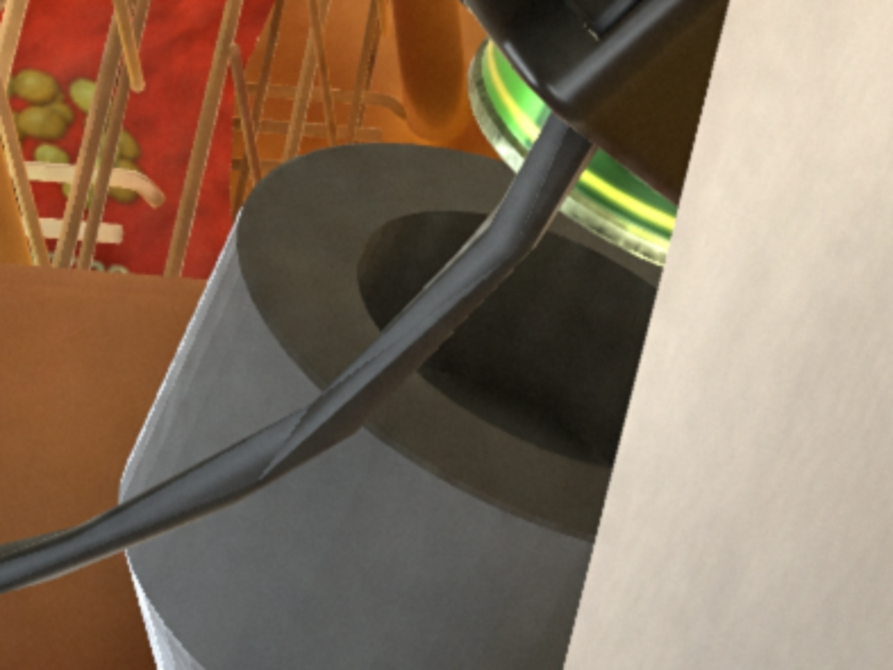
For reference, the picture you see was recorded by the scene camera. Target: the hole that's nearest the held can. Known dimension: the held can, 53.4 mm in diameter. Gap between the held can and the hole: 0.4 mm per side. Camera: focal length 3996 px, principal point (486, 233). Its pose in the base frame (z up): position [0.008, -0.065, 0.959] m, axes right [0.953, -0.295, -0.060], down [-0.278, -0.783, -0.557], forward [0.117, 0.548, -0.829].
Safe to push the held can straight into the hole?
Not yet. Move the held can 0.0020 m left and 0.0017 m closer to the camera. Then slide it straight in.
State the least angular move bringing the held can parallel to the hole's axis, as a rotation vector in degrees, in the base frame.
[-1, 0, 1]
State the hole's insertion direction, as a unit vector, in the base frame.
[-0.54, -0.25, -0.81]
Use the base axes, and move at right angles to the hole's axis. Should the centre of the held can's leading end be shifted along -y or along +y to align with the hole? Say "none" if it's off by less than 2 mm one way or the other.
none
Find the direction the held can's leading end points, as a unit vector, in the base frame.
[-0.54, -0.23, -0.81]
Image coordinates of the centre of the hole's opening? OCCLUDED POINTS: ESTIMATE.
(552, 337)
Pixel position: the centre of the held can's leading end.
(660, 158)
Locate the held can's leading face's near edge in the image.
(615, 247)
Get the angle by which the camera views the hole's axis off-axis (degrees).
61
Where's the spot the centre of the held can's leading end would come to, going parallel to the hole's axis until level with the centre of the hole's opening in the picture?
(569, 338)
